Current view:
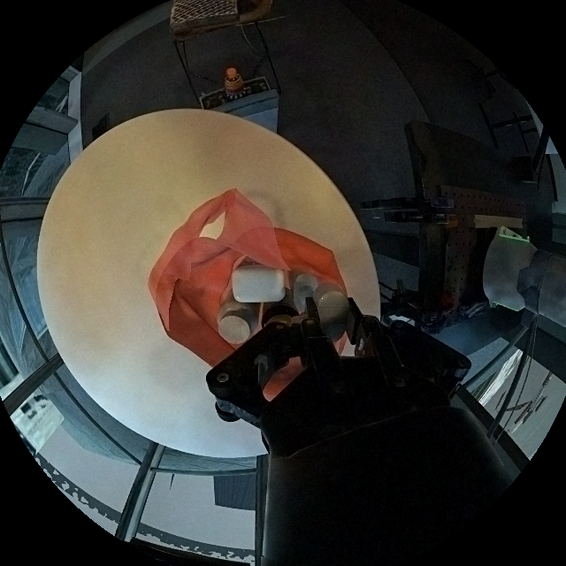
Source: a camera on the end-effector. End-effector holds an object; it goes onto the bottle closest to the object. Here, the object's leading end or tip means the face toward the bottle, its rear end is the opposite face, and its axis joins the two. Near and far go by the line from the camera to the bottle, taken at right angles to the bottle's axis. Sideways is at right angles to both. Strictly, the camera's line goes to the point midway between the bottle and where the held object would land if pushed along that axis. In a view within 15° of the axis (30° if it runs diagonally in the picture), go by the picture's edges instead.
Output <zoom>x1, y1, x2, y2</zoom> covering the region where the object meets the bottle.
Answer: <zoom>280, 270, 390, 380</zoom>
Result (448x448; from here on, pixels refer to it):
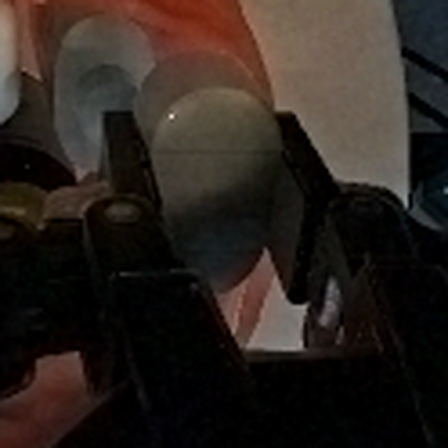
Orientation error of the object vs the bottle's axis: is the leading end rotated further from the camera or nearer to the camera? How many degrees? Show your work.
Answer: Leading end at (191, 153)
20 mm back along its center line: (209, 201)
If it were straight, that would be at (217, 196)
The difference has a component of 0.9 px further from the camera
At about 4.59 px/mm, that's 0.9 / 4.59 = 0.2 mm
Its rear end leans asin(0.2 / 20) = 1° that way, so its leading end points nearer to the camera
Final answer: 1° nearer
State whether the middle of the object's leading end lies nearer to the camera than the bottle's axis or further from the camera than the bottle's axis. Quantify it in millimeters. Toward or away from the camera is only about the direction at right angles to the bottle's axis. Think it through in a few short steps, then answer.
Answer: Leading end at (191, 153), bottle at (114, 115)
Gap along the axis ≈ 42.4 mm
Pushed straight on, it lands at (150, 85)
Its miss has a component of 10.3 px nearer to the camera
Scale that way ≈ 3.65 px/mm
Offset = 10.3 / 3.65 = 2.8 mm
Final answer: 2.8 mm nearer
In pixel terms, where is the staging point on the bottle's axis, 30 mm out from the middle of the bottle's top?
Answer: (136, 164)
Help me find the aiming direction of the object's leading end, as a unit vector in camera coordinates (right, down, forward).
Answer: [0.03, -0.34, 0.94]
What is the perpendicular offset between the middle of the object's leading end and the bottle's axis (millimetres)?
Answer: 11.9
